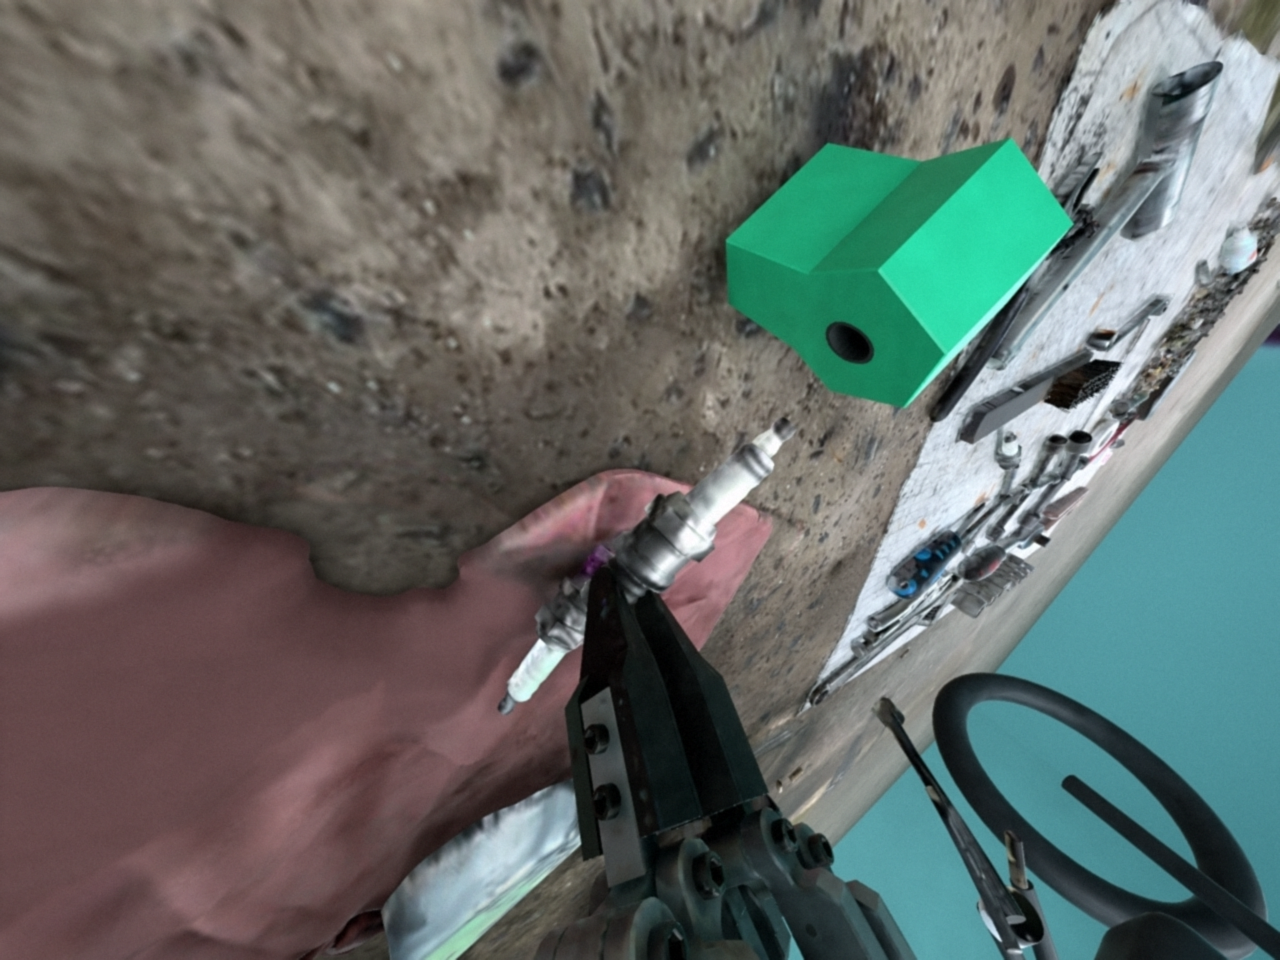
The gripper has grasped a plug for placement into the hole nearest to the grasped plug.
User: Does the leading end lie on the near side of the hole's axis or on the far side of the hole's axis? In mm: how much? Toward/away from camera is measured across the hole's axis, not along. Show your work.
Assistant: Leading end at (788, 423), hole at (848, 343)
Gap along the axis ≈ 33.4 mm
Pushed straight in, it lands at (870, 341)
Its miss has a component of 15.4 px to the near side
Scale that way ≈ 2.48 px/mm
Offset = 15.4 / 2.48 = 6.2 mm
Answer: near side, 6.2 mm
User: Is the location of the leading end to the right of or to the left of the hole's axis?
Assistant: right
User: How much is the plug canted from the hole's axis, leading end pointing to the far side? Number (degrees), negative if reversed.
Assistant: -11
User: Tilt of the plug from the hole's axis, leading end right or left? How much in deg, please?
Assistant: 0°
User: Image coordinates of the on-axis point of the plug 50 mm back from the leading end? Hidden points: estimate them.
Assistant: (661, 549)
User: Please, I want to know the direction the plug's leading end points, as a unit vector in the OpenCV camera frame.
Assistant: [0.69, -0.71, -0.12]
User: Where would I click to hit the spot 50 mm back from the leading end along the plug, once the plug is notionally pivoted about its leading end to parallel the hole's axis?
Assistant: (660, 553)
